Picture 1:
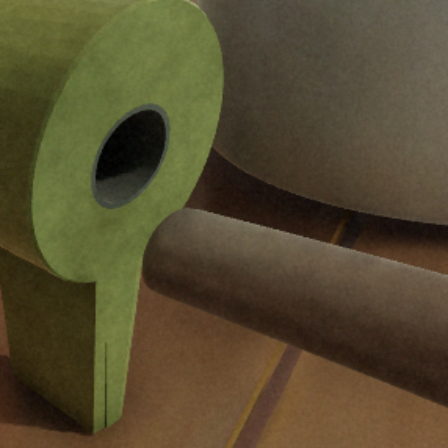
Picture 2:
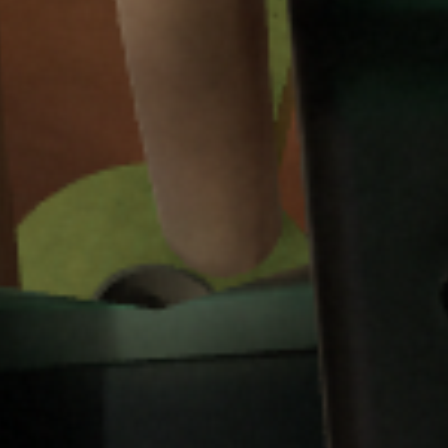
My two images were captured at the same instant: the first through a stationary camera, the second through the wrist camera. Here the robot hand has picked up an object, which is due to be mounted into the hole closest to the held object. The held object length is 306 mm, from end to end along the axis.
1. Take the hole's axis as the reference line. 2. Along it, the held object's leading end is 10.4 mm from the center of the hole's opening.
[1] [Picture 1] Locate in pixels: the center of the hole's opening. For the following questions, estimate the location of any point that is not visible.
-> (131, 158)

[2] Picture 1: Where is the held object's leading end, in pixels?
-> (159, 246)

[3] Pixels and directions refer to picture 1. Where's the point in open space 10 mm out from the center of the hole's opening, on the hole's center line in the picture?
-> (189, 175)

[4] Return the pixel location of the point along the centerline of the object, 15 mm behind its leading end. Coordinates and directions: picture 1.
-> (263, 280)

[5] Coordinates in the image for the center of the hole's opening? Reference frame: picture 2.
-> (158, 325)

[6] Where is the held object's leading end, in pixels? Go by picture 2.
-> (223, 232)

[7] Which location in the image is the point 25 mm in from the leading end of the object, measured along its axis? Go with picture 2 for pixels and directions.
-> (207, 139)

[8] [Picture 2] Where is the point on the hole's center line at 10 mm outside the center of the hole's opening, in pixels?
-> (157, 293)

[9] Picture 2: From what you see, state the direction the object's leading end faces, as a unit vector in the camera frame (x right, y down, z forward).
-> [0.06, 0.46, 0.88]

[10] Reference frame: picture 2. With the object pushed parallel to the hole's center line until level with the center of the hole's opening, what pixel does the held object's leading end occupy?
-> (222, 268)

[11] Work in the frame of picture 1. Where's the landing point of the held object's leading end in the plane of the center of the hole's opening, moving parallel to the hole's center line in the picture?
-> (104, 223)

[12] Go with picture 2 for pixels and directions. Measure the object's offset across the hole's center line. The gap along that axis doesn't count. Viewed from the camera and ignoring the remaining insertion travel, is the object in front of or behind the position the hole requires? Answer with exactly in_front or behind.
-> behind

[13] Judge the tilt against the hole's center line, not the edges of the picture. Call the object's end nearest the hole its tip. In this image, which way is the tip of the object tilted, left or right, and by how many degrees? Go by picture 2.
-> Right, 4.2 degrees

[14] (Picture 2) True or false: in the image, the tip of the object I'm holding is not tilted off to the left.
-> True
